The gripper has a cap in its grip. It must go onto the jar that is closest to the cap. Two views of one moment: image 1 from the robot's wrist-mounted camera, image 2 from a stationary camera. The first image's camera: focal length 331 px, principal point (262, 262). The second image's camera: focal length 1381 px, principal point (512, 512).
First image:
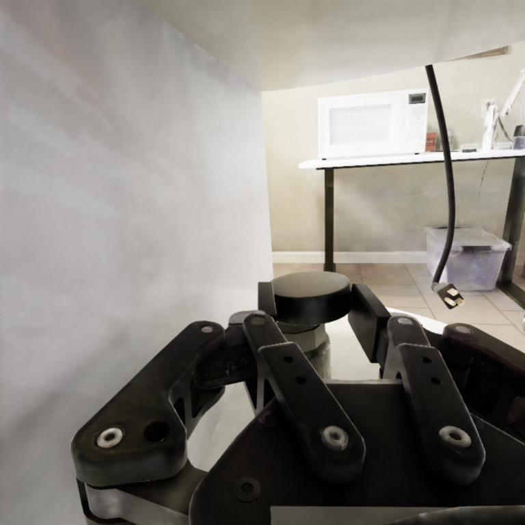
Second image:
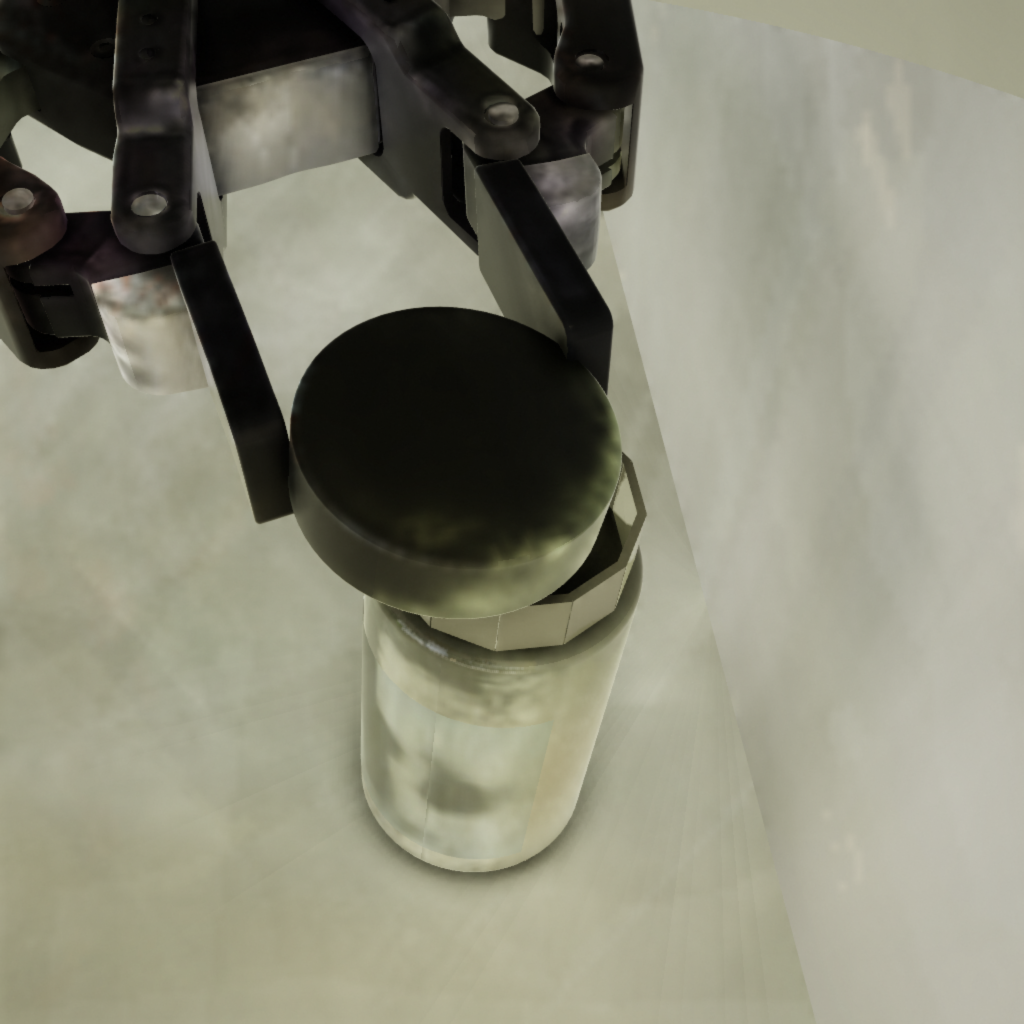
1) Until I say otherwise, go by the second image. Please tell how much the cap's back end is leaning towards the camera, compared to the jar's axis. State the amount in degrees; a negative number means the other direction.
2.3
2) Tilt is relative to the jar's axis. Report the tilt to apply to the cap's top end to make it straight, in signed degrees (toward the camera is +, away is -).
-2.3°
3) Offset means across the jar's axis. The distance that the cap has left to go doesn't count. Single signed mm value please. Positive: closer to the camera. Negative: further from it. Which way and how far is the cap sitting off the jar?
3
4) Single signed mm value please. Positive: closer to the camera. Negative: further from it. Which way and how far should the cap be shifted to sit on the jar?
-3
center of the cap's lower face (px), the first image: (308, 308)
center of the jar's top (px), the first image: (289, 316)
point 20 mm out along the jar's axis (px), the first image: (288, 281)
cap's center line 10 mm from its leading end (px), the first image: (307, 290)
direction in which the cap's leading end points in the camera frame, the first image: [0.12, 0.96, 0.24]
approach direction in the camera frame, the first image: [0.07, 0.95, 0.31]
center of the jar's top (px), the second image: (514, 496)
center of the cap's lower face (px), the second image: (447, 487)
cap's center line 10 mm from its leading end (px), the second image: (456, 445)
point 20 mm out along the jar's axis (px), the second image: (528, 405)
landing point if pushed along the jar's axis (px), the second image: (445, 506)
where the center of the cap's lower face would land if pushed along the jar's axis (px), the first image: (308, 315)
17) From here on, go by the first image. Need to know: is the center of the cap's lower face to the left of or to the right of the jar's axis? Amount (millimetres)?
right, 10 mm
